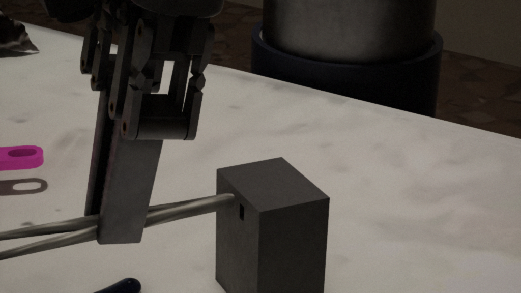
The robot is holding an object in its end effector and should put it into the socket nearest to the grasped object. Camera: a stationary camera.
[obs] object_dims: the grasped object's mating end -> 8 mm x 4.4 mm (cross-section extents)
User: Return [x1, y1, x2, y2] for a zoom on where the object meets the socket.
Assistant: [160, 150, 260, 250]
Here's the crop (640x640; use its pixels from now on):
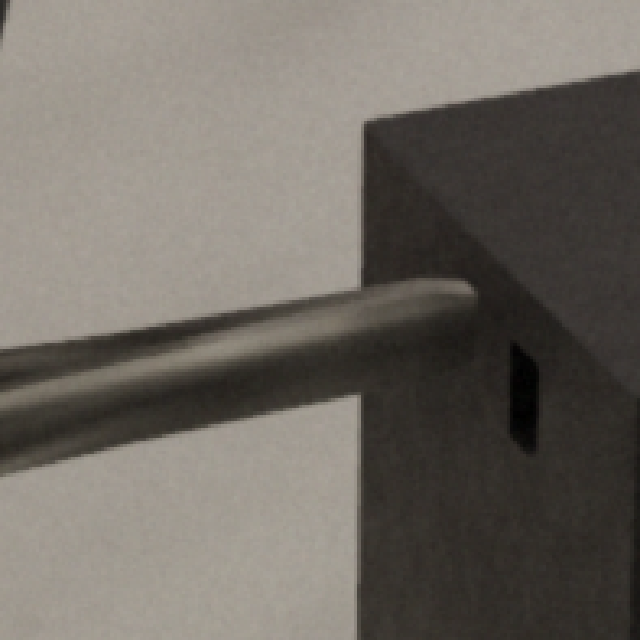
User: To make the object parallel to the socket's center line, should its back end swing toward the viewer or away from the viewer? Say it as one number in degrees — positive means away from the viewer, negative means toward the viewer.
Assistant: -1
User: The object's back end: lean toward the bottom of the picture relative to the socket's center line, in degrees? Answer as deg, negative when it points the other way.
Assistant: 0
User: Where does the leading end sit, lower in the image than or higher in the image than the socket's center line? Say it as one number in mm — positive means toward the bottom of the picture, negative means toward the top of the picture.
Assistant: -7
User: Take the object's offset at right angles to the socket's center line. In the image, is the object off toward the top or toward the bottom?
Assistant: Top
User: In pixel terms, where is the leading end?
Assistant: (469, 319)
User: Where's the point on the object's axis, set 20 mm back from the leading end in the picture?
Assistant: (239, 365)
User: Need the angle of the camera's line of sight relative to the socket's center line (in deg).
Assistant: 67
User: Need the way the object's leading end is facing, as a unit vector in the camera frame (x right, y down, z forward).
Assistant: [0.90, -0.16, 0.40]
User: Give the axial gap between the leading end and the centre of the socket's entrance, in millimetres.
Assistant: 3
